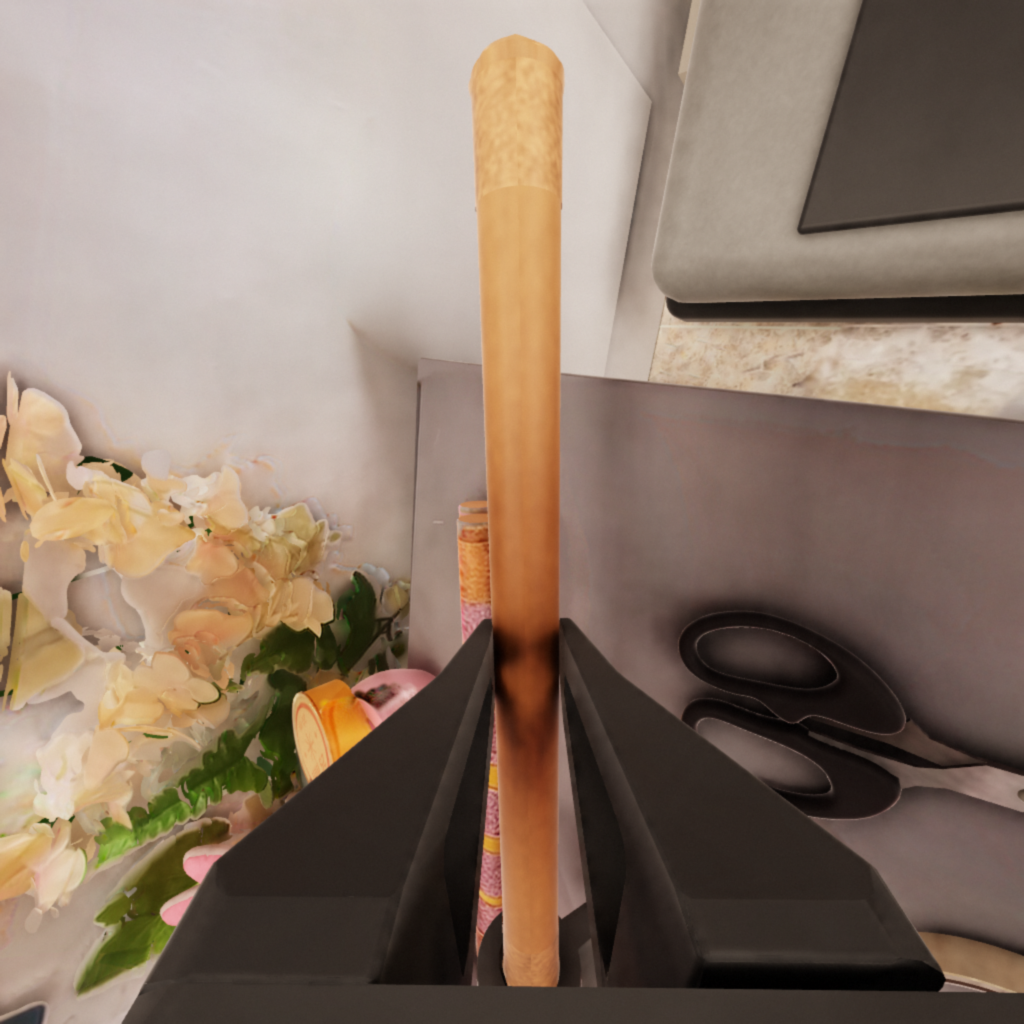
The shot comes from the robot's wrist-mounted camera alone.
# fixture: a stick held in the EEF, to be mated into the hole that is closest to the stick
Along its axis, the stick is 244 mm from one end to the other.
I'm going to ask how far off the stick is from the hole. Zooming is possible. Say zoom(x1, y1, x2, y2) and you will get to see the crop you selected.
zoom(410, 734, 700, 1024)
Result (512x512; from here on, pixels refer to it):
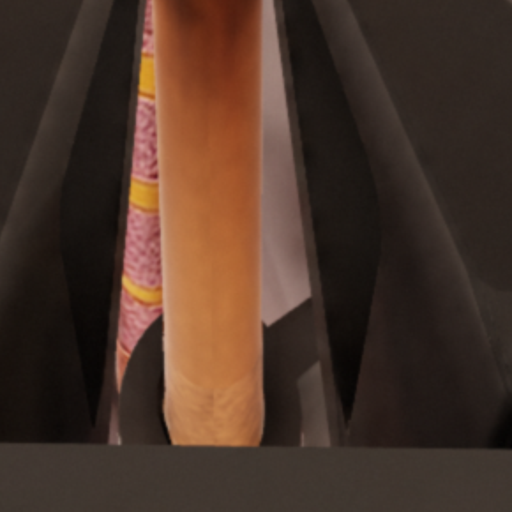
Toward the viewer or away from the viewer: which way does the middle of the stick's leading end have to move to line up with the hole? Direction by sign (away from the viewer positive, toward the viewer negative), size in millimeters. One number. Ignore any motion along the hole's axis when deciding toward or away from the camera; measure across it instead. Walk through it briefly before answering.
Leading end at x=214, y=415, hole at x=209, y=402
Gap along the axis ≈ 0.6 mm
Pushed straight in, it lands at x=214, y=417
Its miss has a component of 14.6 px toward the viewer
Scale that way ≈ 6.95 px/mm
Offset = 14.6 / 6.95 = 2.1 mm
Answer: +2.1
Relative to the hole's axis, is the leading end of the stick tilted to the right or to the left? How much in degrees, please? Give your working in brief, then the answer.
Leading end at x=214, y=415
50 mm back along its center line: x=210, y=208
If it were straight, that would be at x=211, y=203
The difference has a component of 1.3 px to the left
At about 5.77 px/mm, that's 1.3 / 5.77 = 0.2 mm
Its rear end leans asin(0.2 / 50) = 0° that way
Answer: 0°
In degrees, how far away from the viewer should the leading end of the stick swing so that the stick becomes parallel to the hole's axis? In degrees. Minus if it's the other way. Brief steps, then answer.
If it were straight, the stick would be seen about 29° from end-on
It's seen about 28° from end-on
Its rear end leans 29 - 28 = 1° toward the viewer, so its leading end points away from the viewer
Answer: -1
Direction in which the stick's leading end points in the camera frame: [0.02, 0.97, 0.23]
